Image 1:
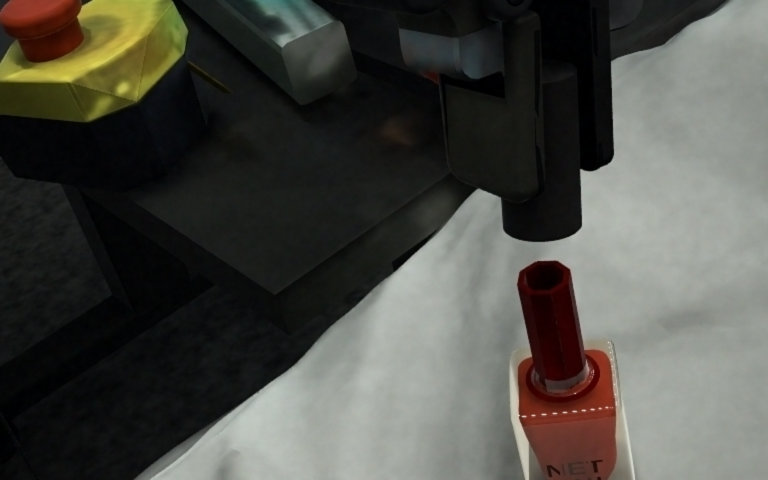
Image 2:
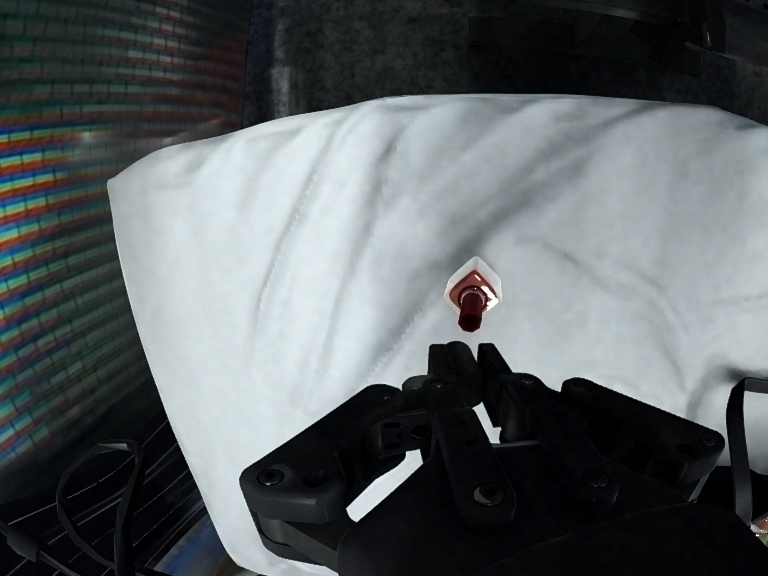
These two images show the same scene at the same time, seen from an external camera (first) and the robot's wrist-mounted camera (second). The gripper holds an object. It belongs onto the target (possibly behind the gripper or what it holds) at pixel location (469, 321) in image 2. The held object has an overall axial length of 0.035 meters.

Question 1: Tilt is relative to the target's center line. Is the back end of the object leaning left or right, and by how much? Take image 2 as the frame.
Right, 14°

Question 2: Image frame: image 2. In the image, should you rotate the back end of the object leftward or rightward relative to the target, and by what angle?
Leftward, 14°

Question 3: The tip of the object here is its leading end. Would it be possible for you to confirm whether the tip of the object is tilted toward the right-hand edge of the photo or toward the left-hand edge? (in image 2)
It is tilted toward the left-hand edge.

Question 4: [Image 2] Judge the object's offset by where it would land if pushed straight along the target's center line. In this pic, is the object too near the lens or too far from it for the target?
Too far

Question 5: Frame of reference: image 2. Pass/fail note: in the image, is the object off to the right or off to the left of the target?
Off to the left

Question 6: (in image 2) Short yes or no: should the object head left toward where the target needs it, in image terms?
No

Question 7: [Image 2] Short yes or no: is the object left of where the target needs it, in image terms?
Yes

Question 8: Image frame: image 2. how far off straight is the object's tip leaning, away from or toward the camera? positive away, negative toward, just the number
+7°

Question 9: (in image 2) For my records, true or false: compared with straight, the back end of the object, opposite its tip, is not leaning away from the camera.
True
